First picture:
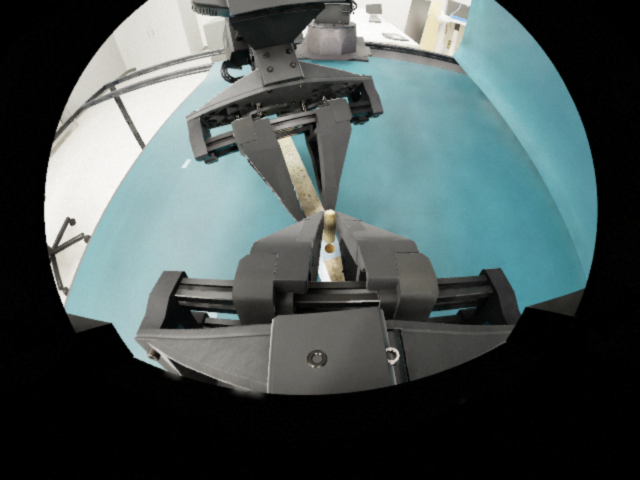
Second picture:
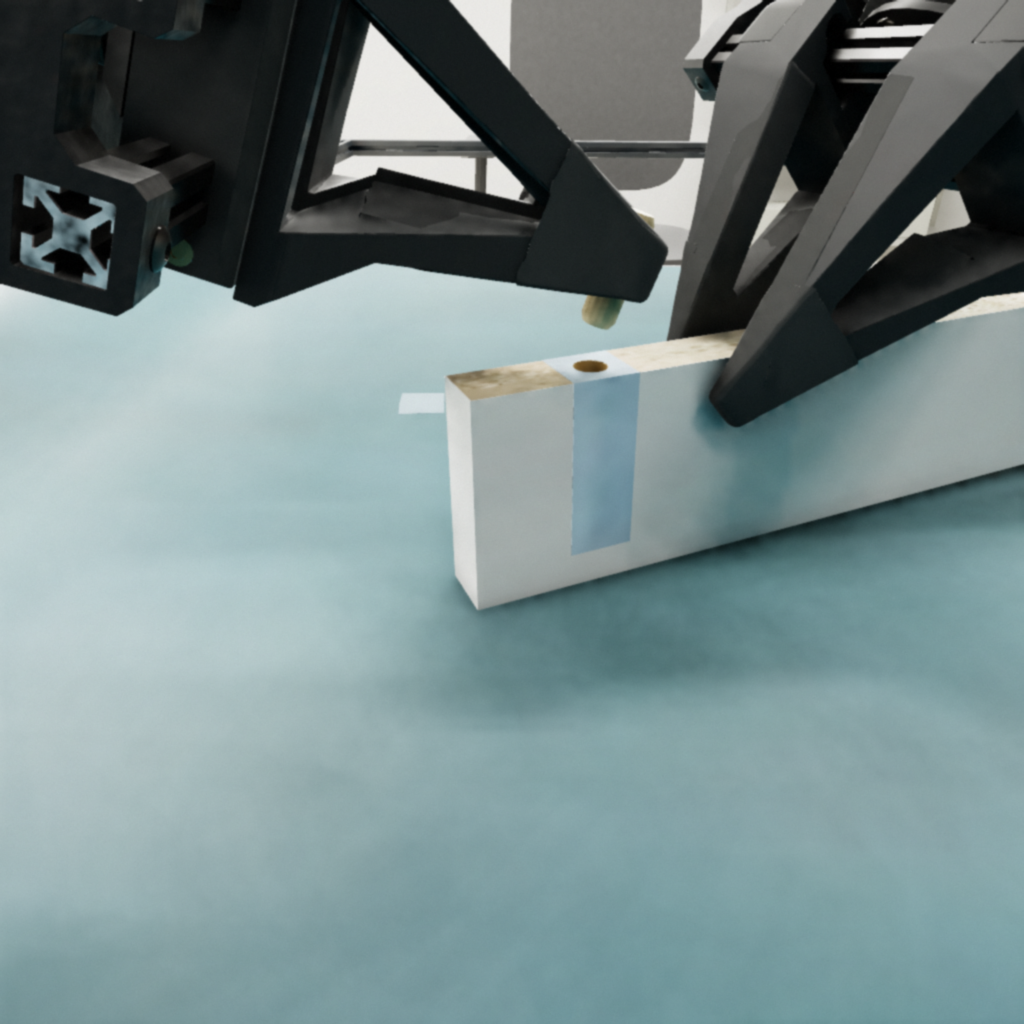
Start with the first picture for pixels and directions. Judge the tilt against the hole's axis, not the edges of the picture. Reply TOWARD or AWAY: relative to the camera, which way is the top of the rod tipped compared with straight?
AWAY
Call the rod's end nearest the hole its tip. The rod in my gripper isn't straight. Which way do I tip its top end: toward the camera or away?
Toward the camera.
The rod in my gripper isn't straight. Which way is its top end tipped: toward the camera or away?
Away from the camera.
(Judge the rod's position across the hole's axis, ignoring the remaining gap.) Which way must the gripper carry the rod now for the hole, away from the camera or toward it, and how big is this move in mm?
Toward the camera, 0.7 mm.
